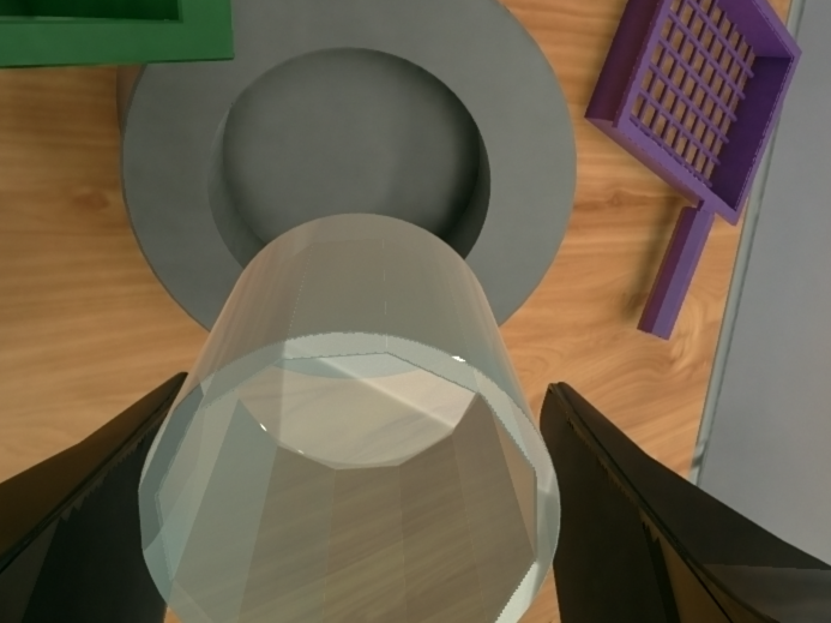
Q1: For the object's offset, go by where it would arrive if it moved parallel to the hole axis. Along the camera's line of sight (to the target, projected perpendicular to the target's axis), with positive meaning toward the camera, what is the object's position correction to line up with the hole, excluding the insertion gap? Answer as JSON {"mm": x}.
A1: {"mm": 28}
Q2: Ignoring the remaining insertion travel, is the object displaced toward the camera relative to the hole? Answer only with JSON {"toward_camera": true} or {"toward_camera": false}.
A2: {"toward_camera": false}
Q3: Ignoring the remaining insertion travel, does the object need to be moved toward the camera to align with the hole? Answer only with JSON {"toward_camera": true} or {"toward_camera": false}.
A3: {"toward_camera": true}
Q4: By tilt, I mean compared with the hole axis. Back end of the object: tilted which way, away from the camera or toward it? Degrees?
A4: Toward the camera, 9°
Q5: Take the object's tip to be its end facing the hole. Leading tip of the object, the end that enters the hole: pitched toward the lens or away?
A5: Away
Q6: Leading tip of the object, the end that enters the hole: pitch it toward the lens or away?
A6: Toward the lens
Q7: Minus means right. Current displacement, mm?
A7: -4 mm
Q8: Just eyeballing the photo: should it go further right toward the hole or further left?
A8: It should go further left.
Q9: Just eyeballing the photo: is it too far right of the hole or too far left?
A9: It's too far right.
